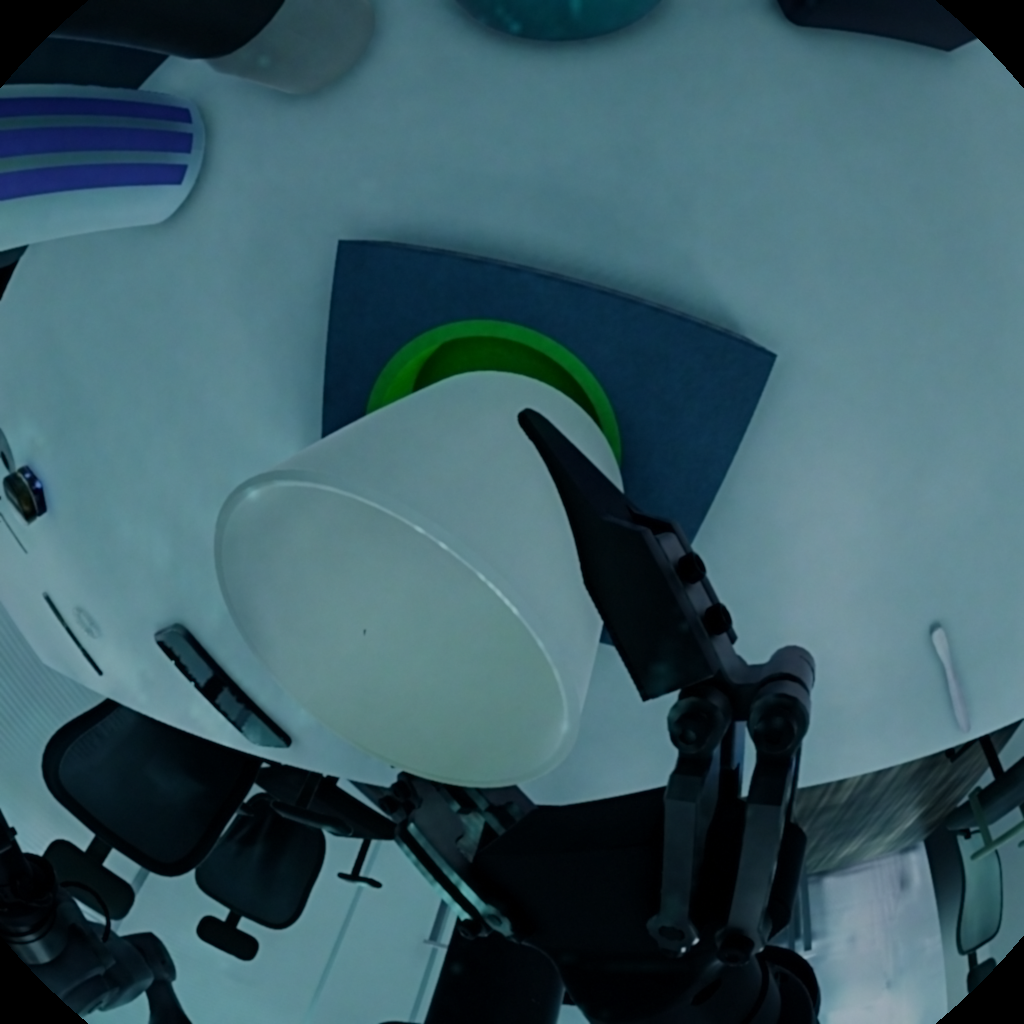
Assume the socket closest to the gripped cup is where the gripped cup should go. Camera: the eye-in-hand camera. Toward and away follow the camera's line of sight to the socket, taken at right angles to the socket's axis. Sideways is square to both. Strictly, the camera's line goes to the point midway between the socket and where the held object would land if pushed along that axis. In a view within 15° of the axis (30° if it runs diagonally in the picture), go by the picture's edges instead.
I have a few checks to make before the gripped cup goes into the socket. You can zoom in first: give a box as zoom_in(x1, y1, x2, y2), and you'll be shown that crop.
zoom_in(180, 260, 770, 850)
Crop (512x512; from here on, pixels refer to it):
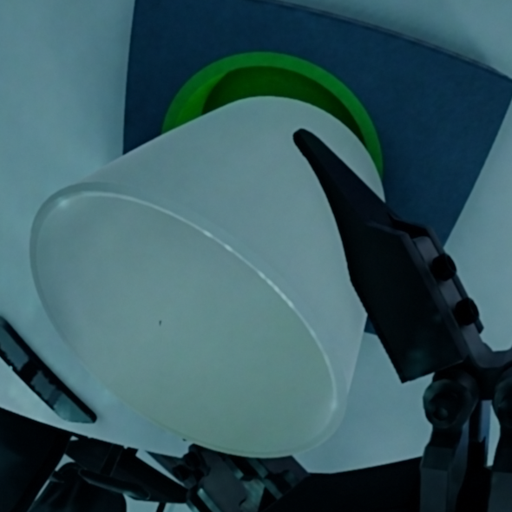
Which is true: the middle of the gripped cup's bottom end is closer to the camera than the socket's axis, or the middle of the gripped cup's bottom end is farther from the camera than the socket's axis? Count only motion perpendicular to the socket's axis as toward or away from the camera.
farther
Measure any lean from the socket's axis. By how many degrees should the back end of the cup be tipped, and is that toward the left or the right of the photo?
6.3°, toward the right.
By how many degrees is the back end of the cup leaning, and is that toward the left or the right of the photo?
6.3°, toward the left.
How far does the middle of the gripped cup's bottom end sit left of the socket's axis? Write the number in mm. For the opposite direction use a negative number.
-10.3
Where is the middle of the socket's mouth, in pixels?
(264, 169)
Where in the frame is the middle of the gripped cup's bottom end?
(279, 198)
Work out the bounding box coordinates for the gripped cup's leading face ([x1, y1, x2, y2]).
[190, 96, 383, 282]
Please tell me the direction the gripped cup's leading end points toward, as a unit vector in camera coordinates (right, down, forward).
[0.32, -0.48, 0.82]
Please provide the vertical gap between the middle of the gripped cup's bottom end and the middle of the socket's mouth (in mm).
11.5
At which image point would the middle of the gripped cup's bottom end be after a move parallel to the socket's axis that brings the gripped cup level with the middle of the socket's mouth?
(286, 184)
